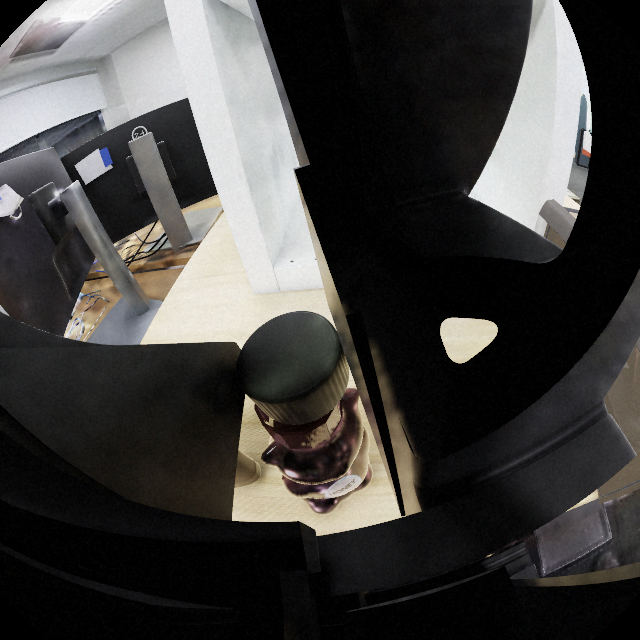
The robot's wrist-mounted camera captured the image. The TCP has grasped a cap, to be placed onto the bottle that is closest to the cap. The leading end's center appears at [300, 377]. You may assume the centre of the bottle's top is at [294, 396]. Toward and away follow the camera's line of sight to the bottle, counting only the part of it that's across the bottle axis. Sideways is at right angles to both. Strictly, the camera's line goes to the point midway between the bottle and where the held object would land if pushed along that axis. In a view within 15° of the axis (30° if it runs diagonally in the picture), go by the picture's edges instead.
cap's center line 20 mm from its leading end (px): [282, 350]
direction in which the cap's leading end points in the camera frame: [0.25, 0.60, 0.76]
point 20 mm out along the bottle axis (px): [281, 367]
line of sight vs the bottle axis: 32.1°
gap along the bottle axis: 5.4 mm
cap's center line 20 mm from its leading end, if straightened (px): [289, 345]
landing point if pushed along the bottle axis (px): [303, 385]
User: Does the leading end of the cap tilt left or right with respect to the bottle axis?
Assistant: right
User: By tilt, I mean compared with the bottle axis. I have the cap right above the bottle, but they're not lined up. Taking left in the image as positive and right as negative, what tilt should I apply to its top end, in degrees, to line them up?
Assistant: -7.5°
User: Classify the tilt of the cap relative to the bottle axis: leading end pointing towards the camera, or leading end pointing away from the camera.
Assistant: away
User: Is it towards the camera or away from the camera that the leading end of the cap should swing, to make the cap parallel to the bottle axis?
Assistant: towards
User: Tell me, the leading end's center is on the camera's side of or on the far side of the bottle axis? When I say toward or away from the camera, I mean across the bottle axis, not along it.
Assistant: far side
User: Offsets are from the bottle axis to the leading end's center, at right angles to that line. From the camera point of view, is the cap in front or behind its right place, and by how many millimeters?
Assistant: Behind, 3.5 mm
